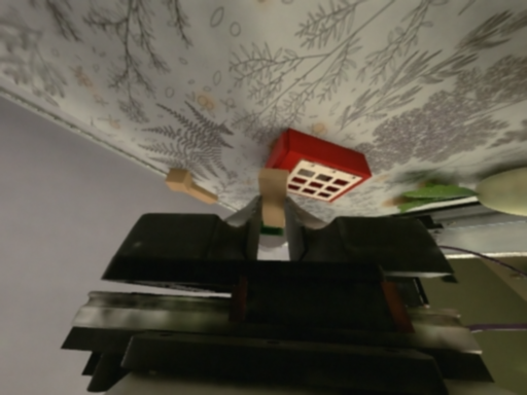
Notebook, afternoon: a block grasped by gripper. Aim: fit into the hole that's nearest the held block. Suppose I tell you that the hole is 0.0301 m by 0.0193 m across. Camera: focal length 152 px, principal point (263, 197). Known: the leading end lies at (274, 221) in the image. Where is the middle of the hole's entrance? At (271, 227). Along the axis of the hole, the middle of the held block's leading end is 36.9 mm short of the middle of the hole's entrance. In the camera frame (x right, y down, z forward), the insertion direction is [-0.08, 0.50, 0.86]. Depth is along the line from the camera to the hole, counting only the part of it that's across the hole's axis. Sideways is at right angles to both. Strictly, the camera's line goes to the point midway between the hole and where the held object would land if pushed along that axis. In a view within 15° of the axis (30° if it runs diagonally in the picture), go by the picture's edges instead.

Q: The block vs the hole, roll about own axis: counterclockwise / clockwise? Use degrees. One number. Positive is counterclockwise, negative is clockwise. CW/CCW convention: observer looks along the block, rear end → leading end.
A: -10.2
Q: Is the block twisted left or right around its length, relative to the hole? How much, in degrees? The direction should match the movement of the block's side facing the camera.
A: left, 10.2 degrees
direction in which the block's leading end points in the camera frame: [0.07, 0.67, 0.74]
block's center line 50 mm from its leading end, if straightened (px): (282, 202)
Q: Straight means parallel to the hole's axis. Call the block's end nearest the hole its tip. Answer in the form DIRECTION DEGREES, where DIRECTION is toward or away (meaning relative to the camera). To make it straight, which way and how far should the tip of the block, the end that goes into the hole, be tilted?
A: away 8.6
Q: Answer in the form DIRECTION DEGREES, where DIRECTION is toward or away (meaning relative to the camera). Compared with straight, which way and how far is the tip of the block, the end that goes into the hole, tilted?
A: toward 8.6
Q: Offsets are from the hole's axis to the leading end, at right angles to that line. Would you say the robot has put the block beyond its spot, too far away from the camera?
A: No
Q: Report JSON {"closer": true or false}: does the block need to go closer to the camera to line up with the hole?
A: {"closer": false}
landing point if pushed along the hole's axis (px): (271, 230)
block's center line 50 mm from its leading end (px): (274, 193)
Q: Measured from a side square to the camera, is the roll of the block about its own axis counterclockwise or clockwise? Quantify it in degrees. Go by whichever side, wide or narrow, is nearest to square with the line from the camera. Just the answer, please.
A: clockwise, 11.0 degrees
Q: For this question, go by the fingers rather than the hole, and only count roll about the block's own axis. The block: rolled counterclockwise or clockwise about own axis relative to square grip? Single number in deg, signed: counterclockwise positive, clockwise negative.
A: -10.2
